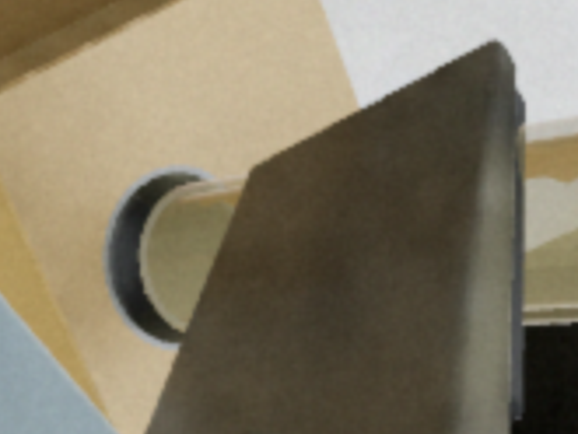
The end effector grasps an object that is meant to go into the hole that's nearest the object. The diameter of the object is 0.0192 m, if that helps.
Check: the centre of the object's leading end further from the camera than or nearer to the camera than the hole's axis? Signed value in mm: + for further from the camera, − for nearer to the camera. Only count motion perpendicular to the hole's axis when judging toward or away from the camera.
-3.5

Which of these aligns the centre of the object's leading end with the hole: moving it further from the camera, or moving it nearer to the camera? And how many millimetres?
Further, 3.5 mm

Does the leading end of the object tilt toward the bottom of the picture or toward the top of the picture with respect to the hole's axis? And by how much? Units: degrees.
Down, 3 deg

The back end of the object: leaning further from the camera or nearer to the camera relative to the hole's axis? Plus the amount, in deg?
0 deg

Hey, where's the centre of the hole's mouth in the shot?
(181, 258)

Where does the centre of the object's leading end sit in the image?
(202, 259)

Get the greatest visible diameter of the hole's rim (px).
172 px

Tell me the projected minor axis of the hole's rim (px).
140 px

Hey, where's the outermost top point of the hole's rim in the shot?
(180, 172)

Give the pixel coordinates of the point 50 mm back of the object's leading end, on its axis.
(501, 228)

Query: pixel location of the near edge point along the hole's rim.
(109, 258)

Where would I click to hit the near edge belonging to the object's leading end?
(138, 260)

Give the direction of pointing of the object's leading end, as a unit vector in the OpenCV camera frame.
[-0.61, 0.04, 0.79]

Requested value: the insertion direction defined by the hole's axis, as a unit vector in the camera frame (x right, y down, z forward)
[-0.62, -0.03, 0.79]

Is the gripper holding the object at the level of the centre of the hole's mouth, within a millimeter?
No

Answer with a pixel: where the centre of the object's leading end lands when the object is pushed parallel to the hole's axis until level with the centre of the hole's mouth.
(159, 260)
